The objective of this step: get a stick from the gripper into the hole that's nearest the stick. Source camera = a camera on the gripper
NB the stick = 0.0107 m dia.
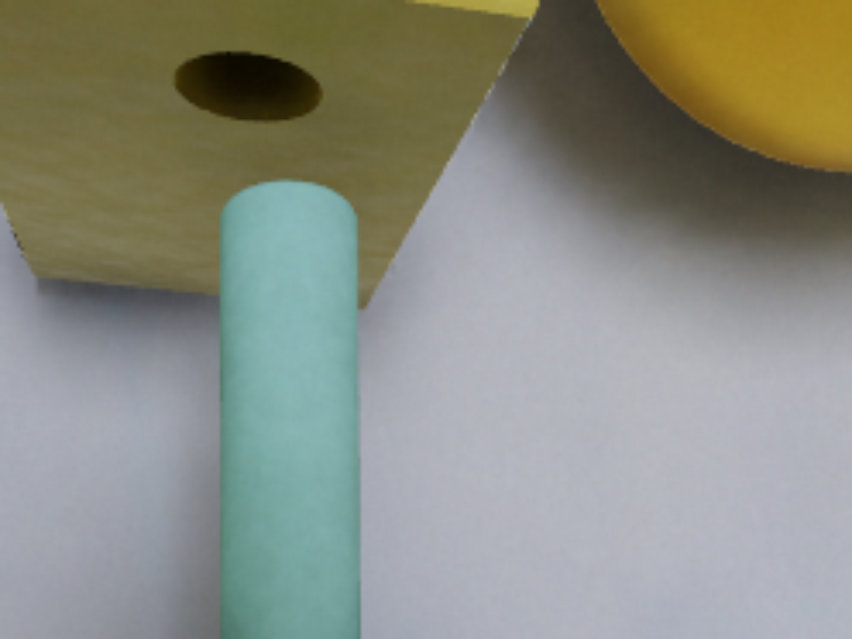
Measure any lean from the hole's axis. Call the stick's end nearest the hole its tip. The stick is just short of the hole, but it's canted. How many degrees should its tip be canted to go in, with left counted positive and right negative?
-3°

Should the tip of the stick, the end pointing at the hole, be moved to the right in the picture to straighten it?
Yes

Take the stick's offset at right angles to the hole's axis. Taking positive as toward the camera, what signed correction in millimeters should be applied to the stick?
+1.6 mm

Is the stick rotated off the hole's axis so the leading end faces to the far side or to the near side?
far side

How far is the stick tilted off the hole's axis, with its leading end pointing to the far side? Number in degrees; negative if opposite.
13

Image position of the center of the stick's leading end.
[288, 218]

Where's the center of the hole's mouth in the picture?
[248, 89]

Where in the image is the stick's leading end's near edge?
[291, 177]

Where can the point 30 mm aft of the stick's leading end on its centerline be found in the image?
[290, 589]

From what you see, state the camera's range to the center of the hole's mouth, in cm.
9.9 cm

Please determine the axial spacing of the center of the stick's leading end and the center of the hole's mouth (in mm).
9.0 mm

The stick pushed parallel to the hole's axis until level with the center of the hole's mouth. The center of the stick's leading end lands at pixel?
[296, 103]

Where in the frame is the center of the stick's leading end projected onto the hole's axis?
[241, 206]

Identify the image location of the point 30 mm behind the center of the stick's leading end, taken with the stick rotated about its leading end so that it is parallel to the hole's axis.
[265, 601]

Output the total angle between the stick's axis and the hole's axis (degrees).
14°
